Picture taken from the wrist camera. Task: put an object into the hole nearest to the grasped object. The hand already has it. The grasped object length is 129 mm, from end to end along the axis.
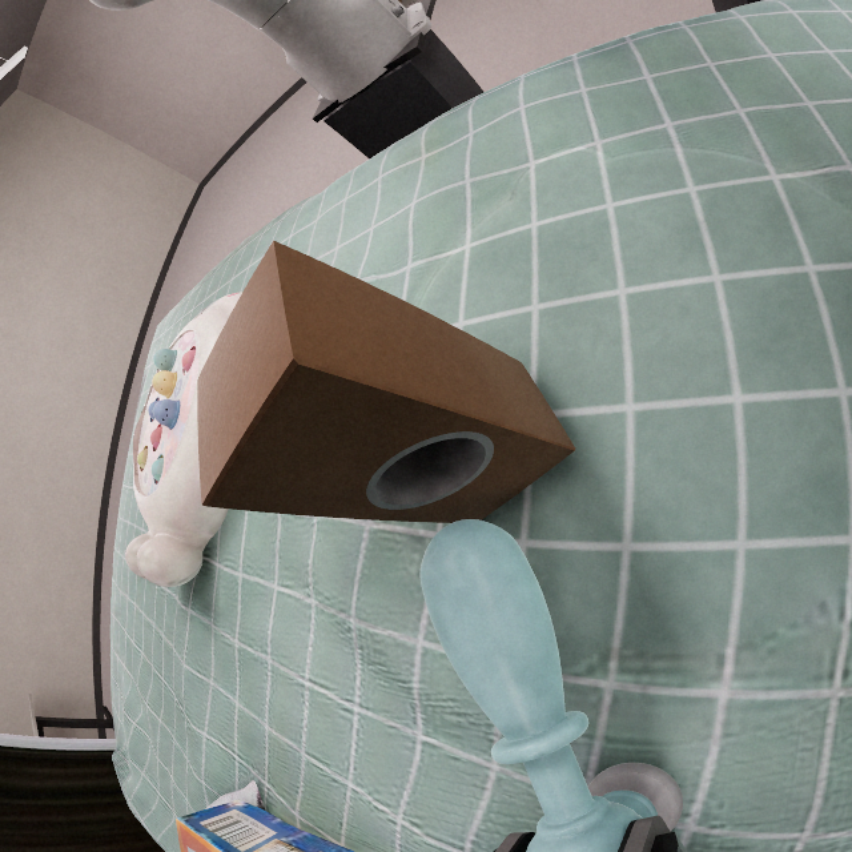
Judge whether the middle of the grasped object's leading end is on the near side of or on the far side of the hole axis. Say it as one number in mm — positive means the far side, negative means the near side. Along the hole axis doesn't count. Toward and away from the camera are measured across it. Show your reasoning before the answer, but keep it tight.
Leading end at [453, 524], hole at [431, 474]
Gap along the axis ≈ 10.9 mm
Pushed straight in, it lands at [440, 493]
Its miss has a component of 21.1 px to the far side
Scale that way ≈ 1.44 px/mm
Offset = 21.1 / 1.44 = 14.7 mm
Answer: 14.7

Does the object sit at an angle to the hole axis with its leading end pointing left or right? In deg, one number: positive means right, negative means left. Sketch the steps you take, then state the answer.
Leading end at [453, 524]
50 mm back along its center line: [517, 684]
If it were straight, that would be at [520, 683]
The difference has a component of 2.8 px left
At about 3.78 px/mm, that's 2.8 / 3.78 = 0.7 mm
Its rear end leans asin(0.7 / 50) = 1° that way, so its leading end points right
Answer: 1

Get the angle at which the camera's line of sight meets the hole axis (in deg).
64

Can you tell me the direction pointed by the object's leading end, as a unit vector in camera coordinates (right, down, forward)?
[-0.32, -0.78, 0.53]

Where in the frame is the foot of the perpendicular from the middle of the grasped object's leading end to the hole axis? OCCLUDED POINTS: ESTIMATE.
[445, 508]

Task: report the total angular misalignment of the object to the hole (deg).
1
